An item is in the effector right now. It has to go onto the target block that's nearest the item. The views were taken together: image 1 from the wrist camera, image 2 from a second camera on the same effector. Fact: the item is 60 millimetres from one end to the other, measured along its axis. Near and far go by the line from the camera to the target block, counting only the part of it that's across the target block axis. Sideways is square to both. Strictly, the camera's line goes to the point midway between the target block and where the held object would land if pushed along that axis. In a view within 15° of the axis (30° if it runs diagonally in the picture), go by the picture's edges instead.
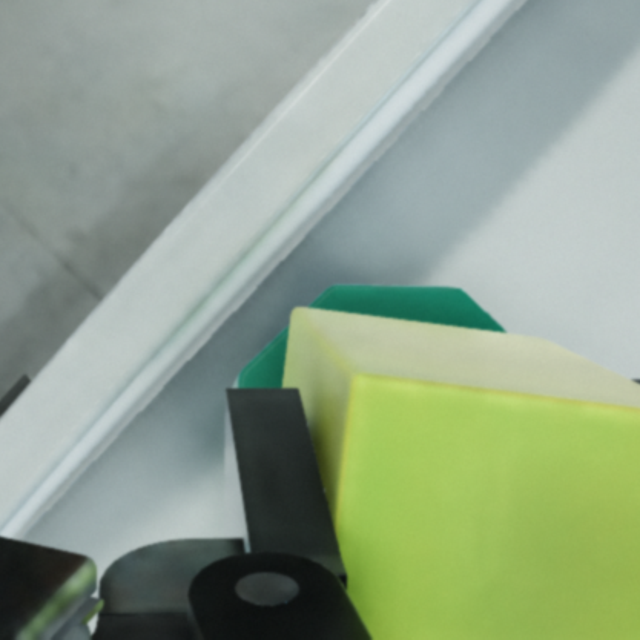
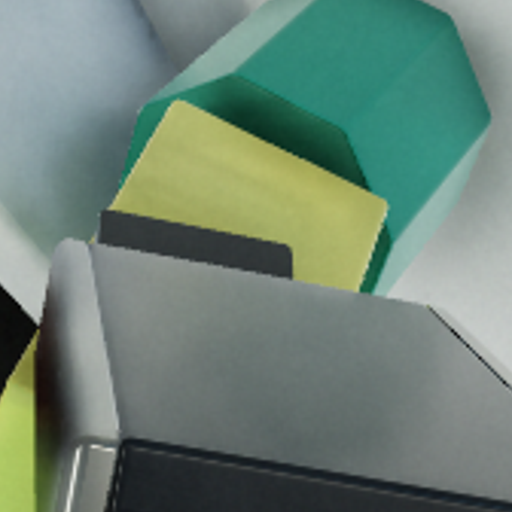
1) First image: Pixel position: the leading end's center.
(404, 447)
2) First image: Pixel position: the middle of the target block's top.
(398, 445)
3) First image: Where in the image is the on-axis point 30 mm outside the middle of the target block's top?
(436, 436)
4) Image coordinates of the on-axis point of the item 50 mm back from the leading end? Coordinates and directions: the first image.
(492, 548)
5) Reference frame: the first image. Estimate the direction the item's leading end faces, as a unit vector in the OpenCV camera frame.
[0.00, 0.06, 1.00]
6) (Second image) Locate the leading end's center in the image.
(239, 239)
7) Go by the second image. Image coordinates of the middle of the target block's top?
(251, 223)
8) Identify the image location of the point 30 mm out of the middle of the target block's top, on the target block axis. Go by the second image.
(143, 337)
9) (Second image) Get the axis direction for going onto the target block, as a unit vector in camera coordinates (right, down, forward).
[0.42, -0.51, 0.75]
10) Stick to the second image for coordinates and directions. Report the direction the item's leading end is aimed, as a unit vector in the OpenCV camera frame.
[0.24, -0.57, 0.78]
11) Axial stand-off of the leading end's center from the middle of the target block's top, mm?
4.4 mm
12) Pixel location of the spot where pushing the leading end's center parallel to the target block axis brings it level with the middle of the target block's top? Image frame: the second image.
(254, 223)
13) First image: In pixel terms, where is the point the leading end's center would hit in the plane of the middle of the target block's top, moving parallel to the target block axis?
(399, 448)
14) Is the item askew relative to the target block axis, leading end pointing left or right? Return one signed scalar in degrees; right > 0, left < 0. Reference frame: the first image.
-1
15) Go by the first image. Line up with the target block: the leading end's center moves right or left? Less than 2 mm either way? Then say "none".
none
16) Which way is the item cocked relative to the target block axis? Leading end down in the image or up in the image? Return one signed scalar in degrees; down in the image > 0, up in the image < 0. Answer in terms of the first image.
-11
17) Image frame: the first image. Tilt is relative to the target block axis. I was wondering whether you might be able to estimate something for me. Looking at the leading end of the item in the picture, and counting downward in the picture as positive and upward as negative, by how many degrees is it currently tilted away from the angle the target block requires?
-11°
